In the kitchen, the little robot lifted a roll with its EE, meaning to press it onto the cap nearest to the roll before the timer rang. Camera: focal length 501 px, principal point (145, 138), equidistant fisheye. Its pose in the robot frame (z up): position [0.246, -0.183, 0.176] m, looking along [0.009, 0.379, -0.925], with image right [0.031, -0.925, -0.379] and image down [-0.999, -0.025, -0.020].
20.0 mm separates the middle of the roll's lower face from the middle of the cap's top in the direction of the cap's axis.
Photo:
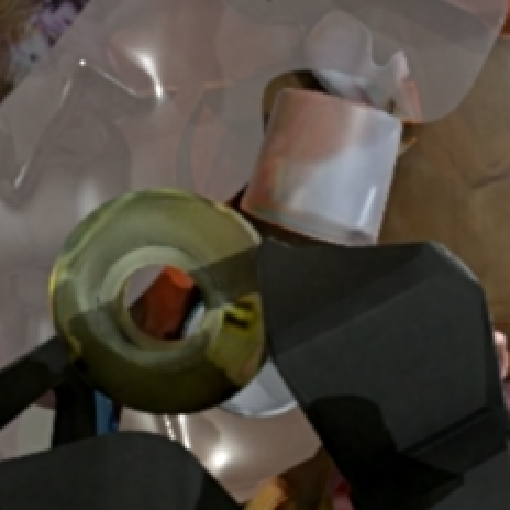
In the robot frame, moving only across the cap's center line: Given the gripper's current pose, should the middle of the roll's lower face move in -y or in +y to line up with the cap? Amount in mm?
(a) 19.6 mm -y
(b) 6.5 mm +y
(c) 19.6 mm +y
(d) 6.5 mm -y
a

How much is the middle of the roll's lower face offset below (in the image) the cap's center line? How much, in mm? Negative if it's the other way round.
-21.4

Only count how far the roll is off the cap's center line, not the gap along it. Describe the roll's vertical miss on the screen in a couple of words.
Too far up

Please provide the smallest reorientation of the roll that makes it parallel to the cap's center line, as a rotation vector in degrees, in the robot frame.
[-7, -5, 0]

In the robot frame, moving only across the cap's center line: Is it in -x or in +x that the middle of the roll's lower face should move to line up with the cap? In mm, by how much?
20.7 mm -x

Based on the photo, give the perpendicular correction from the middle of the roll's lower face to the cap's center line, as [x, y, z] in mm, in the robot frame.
[-20.7, -19.6, 0.0]

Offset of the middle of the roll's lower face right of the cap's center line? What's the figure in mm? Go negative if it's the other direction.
-18.9

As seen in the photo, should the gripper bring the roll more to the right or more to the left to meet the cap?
It should bring it more to the right.

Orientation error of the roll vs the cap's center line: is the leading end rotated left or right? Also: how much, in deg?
7° left

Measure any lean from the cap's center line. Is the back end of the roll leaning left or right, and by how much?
Right, 7°

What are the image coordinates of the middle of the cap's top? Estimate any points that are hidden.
(250, 355)

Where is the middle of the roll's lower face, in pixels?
(167, 300)

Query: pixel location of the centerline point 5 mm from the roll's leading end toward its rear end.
(162, 304)

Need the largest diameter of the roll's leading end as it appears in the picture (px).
219

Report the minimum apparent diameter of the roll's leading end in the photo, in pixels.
209

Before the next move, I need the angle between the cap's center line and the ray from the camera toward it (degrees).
25

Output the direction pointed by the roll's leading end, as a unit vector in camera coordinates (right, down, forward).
[0.27, 0.10, 0.96]

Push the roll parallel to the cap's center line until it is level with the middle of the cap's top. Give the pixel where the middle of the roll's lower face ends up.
(190, 281)

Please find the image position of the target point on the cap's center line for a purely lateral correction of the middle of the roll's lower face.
(235, 384)

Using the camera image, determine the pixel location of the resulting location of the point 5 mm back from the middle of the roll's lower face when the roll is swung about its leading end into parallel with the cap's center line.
(160, 306)
